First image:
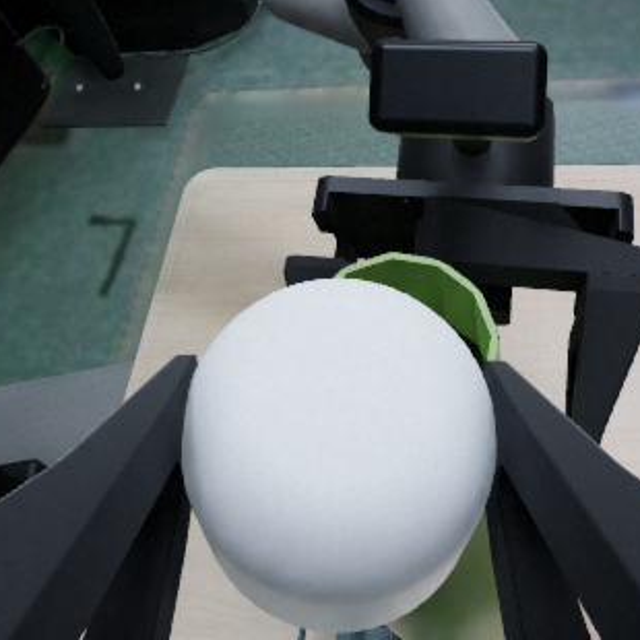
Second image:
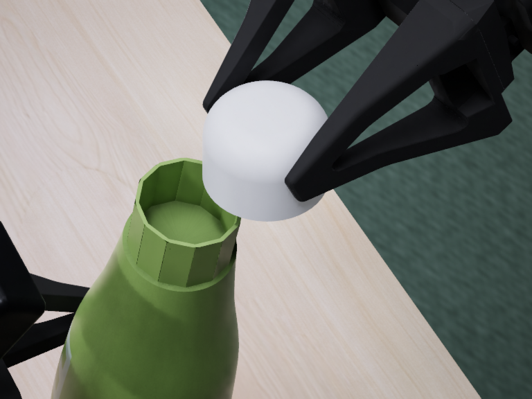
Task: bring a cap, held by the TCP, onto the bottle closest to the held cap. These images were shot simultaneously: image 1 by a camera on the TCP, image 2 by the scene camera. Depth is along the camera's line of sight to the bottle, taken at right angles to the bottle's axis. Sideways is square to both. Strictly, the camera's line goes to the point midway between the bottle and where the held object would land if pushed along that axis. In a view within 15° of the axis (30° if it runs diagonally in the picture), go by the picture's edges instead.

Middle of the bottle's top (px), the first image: (394,342)
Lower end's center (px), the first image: (337,471)
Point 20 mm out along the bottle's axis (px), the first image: (378,291)
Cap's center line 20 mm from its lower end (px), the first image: (340,424)
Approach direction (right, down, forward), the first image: [0.18, 0.60, 0.78]
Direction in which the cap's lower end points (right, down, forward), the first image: [-0.02, 0.64, 0.77]
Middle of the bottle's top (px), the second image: (189,201)
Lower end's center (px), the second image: (265,175)
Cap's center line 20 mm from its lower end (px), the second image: (266,133)
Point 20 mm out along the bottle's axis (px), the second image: (198,166)
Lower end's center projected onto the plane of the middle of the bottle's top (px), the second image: (261,189)
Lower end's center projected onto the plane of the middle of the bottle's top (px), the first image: (346,486)
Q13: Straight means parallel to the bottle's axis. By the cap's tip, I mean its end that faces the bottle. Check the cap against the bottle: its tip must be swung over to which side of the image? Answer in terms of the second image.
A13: Left
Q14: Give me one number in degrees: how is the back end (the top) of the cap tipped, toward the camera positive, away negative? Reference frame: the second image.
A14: -6°
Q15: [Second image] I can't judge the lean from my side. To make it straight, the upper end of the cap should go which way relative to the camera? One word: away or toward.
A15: toward
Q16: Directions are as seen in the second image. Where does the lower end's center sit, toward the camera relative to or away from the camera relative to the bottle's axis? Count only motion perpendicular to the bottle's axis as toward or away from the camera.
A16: Away
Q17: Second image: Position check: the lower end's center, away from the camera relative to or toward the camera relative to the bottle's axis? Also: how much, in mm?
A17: Away, 12.9 mm
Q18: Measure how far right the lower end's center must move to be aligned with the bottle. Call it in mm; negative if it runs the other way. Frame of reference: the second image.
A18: -22.6
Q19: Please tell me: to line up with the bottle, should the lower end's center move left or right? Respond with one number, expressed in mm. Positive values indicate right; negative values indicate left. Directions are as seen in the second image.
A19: -22.6
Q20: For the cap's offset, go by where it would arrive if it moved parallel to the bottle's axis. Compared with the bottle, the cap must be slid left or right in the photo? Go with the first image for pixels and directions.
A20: Right
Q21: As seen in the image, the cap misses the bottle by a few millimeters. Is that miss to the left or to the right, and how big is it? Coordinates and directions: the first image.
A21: To the left, 17.5 mm
